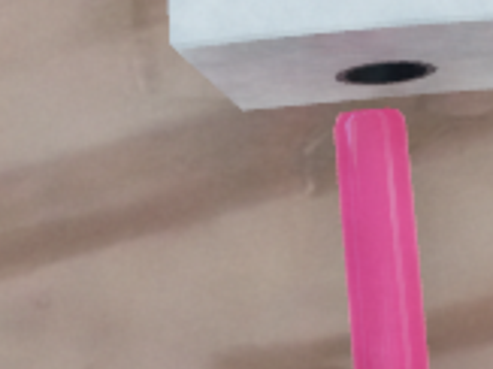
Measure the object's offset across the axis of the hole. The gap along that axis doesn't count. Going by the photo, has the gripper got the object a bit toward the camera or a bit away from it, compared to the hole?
A bit toward the camera, 6.2 mm.
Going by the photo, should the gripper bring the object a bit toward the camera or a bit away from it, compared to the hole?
A bit away from the camera, 6.2 mm.
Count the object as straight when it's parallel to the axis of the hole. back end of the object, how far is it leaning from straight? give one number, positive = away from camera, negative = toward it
+4°
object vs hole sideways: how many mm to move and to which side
2.8 mm, right
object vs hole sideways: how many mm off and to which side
2.8 mm, left
